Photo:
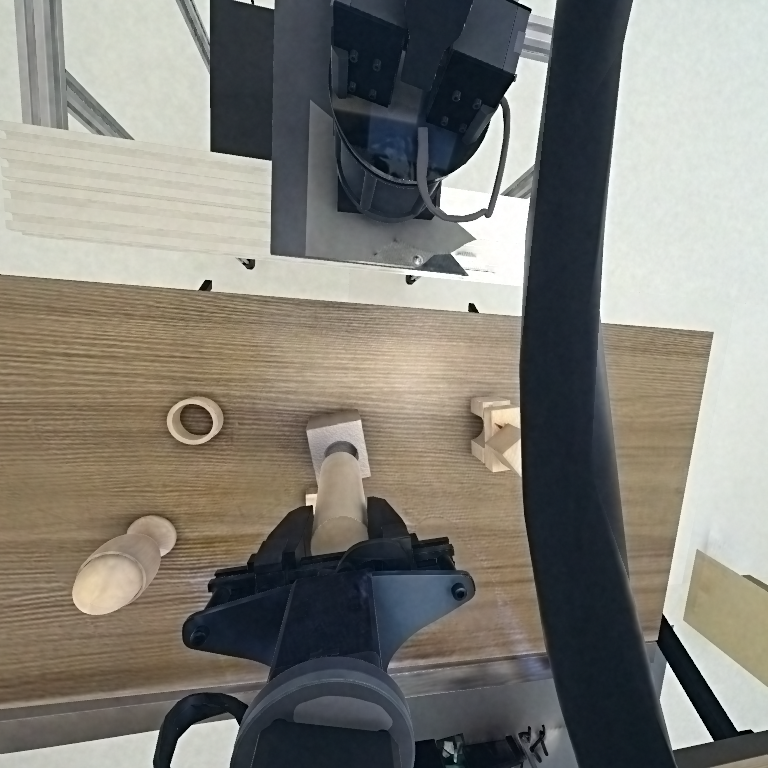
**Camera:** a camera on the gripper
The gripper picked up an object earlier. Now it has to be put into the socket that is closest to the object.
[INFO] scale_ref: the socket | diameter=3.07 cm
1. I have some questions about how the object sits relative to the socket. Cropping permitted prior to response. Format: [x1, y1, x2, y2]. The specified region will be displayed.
[260, 400, 420, 560]
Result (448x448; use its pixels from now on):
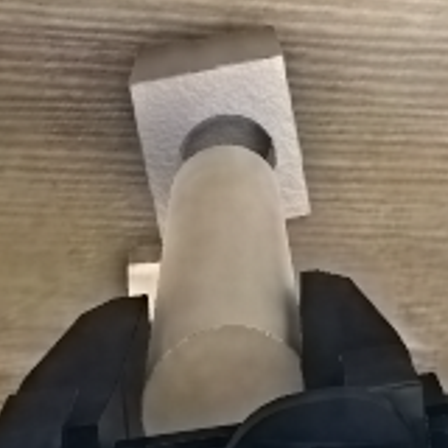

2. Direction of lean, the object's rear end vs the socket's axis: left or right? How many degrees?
1 deg left

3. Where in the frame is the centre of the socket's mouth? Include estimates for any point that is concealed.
(227, 161)

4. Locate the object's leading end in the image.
(225, 197)

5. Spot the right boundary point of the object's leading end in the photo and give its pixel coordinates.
(279, 191)

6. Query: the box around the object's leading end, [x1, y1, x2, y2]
[170, 144, 279, 248]

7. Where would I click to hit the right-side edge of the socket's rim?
(276, 156)

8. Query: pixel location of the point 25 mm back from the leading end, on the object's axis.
(225, 237)

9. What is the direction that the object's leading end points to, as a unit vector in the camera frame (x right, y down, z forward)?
[-0.14, -0.14, 0.98]

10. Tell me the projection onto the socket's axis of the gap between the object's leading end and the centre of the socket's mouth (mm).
33

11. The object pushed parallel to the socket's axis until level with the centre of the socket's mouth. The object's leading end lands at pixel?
(222, 154)

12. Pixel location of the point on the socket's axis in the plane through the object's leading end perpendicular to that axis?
(230, 204)
